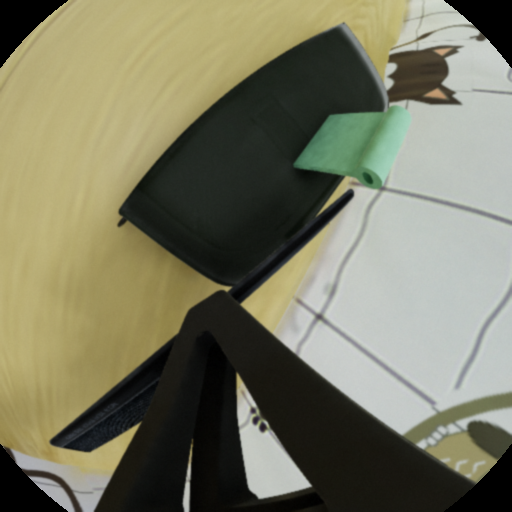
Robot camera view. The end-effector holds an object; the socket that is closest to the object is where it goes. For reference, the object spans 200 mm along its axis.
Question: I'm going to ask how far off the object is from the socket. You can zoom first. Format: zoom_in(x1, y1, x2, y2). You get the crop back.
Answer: zoom_in(260, 140, 410, 290)
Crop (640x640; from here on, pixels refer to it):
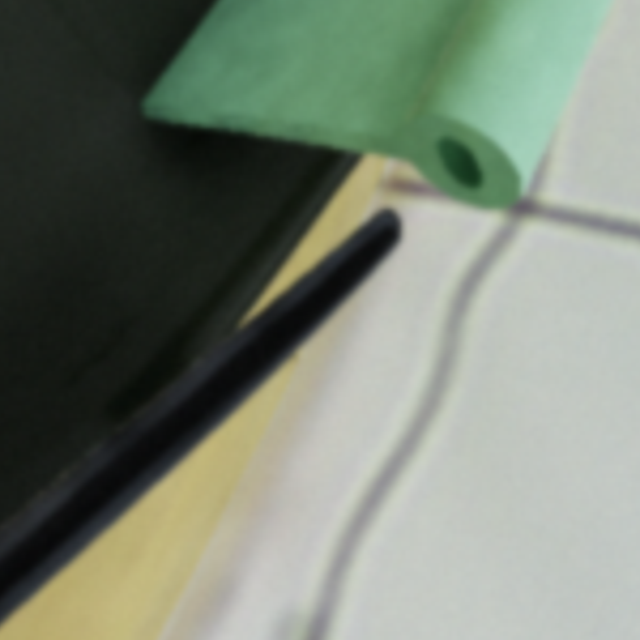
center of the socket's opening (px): (460,163)
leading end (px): (397,221)
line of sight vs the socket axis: 57°
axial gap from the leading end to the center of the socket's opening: 9.1 mm
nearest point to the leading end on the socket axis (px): (421,233)
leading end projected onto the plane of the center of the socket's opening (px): (436,151)
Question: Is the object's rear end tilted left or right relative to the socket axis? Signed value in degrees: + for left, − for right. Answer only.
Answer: 13
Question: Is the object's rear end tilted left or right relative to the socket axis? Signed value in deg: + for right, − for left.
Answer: -13
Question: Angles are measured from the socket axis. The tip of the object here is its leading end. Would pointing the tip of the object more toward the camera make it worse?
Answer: No
